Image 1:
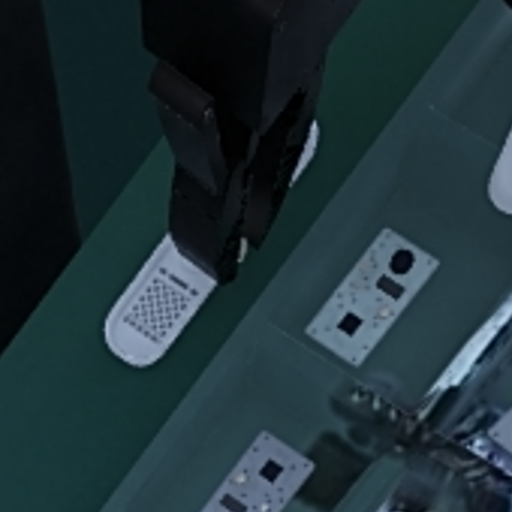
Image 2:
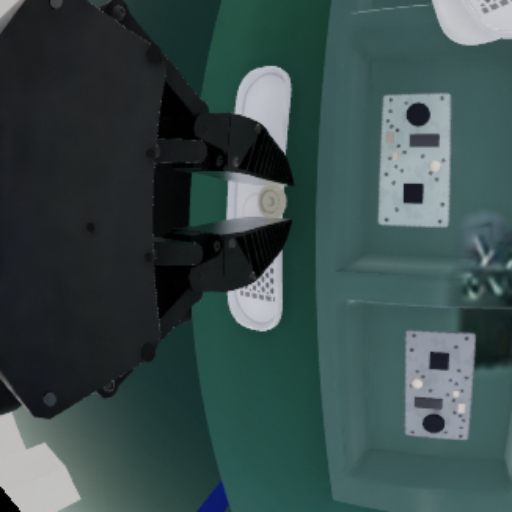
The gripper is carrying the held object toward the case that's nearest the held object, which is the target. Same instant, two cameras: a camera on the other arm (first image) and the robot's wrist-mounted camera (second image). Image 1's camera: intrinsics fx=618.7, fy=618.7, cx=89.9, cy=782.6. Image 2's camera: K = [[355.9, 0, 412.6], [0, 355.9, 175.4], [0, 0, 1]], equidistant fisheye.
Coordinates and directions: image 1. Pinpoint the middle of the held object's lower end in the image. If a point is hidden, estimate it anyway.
(228, 250)
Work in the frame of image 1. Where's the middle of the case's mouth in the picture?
(208, 233)
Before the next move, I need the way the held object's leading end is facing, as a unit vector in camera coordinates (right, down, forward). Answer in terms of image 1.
[0.14, -0.02, 0.99]
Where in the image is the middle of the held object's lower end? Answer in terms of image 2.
(272, 201)
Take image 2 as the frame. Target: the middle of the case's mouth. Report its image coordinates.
(251, 197)
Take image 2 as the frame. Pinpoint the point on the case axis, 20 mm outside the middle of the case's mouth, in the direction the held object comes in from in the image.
(229, 195)
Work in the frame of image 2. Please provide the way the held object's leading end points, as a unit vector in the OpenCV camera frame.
[0.18, 0.07, 0.98]
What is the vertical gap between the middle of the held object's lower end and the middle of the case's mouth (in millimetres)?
0.6 mm
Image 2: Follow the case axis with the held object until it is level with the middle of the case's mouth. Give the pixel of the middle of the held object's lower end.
(272, 201)
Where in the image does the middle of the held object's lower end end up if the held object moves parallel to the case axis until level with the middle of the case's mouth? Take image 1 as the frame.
(228, 251)
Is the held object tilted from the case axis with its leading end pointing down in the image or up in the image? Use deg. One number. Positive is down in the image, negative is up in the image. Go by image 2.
-2
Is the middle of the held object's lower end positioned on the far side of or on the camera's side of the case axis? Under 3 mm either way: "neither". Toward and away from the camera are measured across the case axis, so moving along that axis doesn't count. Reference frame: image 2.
Camera's side
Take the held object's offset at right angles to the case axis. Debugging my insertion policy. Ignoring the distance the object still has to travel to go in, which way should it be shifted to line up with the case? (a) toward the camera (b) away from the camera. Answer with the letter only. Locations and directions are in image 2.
b
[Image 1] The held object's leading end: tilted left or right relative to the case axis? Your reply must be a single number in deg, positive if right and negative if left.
+1
